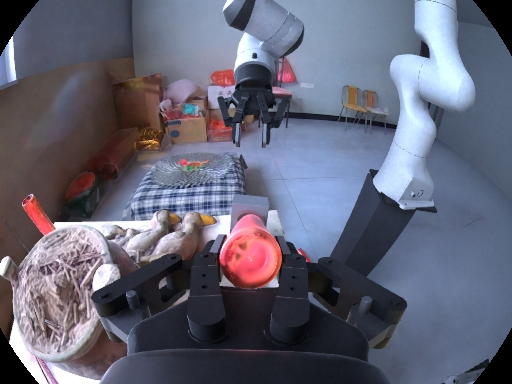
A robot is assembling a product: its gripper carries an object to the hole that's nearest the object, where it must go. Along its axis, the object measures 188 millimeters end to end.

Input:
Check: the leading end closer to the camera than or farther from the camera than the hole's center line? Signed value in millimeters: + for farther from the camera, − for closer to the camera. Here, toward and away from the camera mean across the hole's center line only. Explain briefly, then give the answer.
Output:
Leading end at (250, 226), hole at (248, 223)
Gap along the axis ≈ 8.7 mm
Pushed straight in, it lands at (251, 223)
Its miss has a component of 0.1 px closer to the camera
Scale that way ≈ 0.56 px/mm
Offset = 0.1 / 0.56 = 0.2 mm
Answer: -0.2
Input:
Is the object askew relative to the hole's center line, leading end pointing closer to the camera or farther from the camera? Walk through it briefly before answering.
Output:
If it were straight, the object would be seen about 30° from end-on
It's seen about 6° from end-on
Its rear end leans 30 - 6 = 24° closer to the camera, so its leading end points farther from the camera
Answer: farther
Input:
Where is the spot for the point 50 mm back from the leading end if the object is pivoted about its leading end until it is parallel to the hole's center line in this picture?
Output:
(250, 245)
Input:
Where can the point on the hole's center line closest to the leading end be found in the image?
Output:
(248, 226)
